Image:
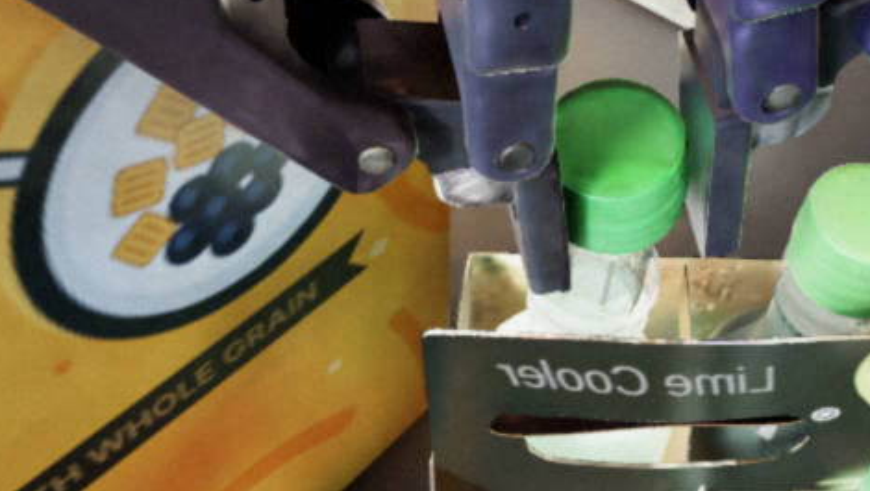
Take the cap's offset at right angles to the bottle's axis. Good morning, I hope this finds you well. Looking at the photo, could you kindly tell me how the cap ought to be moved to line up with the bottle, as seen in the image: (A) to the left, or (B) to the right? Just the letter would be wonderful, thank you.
A

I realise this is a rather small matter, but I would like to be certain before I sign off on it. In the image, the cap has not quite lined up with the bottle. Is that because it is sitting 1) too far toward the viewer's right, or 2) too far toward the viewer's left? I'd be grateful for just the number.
1

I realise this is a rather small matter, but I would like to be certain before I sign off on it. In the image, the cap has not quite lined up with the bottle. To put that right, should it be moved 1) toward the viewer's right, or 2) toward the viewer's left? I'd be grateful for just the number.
2

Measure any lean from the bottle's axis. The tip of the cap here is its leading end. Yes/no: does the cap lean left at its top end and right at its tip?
yes

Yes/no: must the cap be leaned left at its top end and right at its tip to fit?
no

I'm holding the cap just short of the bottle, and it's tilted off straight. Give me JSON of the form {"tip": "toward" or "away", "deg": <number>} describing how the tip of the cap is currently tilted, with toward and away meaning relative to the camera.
{"tip": "away", "deg": 7.7}

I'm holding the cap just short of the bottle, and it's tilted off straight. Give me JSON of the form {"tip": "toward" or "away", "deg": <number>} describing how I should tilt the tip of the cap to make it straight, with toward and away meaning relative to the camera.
{"tip": "toward", "deg": 7.7}
